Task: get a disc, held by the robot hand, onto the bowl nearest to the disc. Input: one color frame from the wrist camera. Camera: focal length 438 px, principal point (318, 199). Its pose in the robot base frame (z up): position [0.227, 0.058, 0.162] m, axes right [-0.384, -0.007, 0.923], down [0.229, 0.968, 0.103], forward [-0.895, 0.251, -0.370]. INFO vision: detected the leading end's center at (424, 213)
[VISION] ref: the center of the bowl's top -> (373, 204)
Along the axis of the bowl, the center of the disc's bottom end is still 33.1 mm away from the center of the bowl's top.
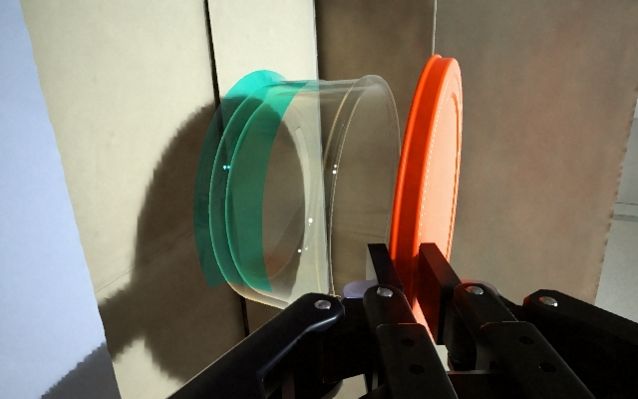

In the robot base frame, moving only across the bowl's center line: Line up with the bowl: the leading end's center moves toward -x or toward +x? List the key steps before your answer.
Move toward the bottom of the picture ≈ -2.1 mm, along [0.27, 0.96, 0.00]
Move further from the camera ≈ 19.8 mm, along [-0.96, 0.27, 0.00]
x: -2.1 × 0.27 + 19.8 × -0.96 = -19.6 mm
Answer: -x
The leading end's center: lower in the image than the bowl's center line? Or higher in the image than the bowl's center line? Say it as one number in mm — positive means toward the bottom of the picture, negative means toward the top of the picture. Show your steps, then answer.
Leading end at (424, 213), bowl at (373, 204)
Gap along the axis ≈ 33.1 mm
Pushed straight on, it lands at (363, 207)
Its miss has a component of 3.7 px toward the bottom of the picture
Scale that way ≈ 1.73 px/mm
Offset = 3.7 / 1.73 = 2.1 mm
Answer: 2.1
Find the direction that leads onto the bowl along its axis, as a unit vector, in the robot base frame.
[0.00, 0.00, -1.00]
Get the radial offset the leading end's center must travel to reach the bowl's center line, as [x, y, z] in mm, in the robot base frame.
[-19.6, 3.3, 0.0]
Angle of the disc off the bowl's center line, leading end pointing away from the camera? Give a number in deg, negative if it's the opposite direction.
0
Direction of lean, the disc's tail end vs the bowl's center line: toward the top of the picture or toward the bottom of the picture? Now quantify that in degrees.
0°
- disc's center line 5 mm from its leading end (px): (433, 215)
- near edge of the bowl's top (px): (330, 199)
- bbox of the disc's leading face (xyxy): [386, 54, 446, 371]
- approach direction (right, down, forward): [-0.92, -0.10, 0.37]
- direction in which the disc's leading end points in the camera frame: [-0.92, -0.11, 0.37]
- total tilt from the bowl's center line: 0°
